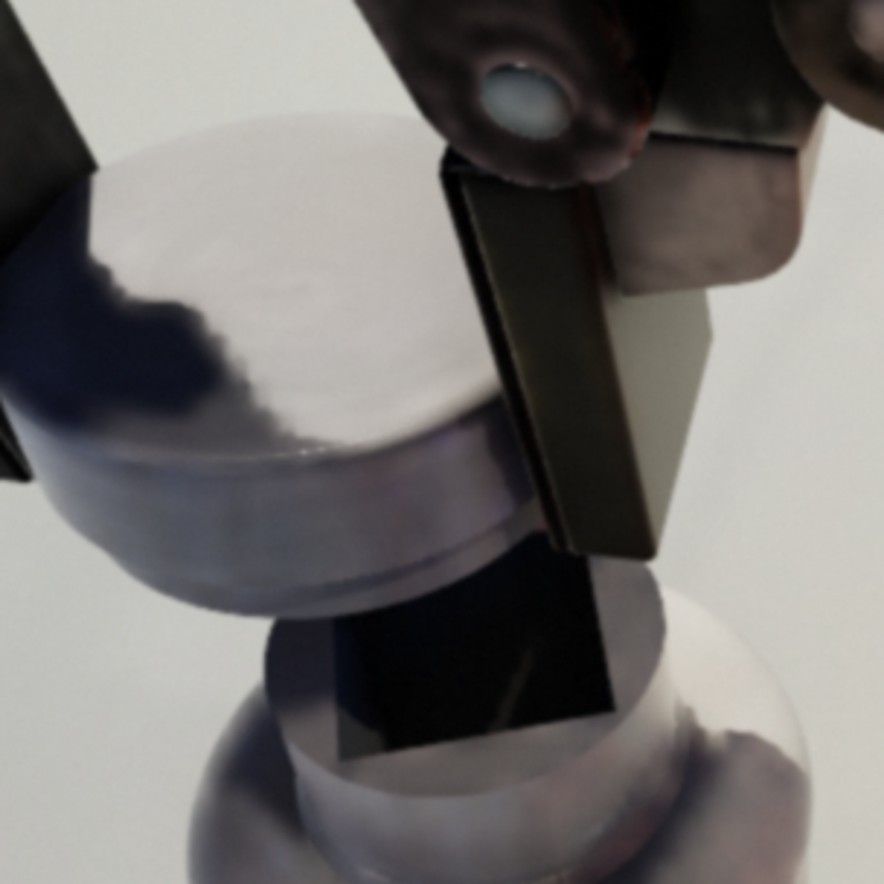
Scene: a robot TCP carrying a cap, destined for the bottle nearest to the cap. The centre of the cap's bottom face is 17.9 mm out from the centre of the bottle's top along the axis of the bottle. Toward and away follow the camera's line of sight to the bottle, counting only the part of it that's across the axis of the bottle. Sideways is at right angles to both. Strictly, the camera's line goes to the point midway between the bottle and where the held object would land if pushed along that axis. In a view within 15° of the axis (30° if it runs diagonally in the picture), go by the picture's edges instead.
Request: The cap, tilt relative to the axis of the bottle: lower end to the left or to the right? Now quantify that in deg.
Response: 1 deg left
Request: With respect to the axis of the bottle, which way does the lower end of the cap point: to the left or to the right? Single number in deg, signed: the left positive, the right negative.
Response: 1
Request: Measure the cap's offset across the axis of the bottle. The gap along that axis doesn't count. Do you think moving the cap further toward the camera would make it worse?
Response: No
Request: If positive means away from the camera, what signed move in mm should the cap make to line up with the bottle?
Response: -6 mm
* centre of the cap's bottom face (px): (338, 436)
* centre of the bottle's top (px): (467, 634)
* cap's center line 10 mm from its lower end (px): (310, 330)
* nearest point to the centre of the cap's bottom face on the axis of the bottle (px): (428, 474)
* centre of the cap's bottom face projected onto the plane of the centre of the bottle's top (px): (385, 597)
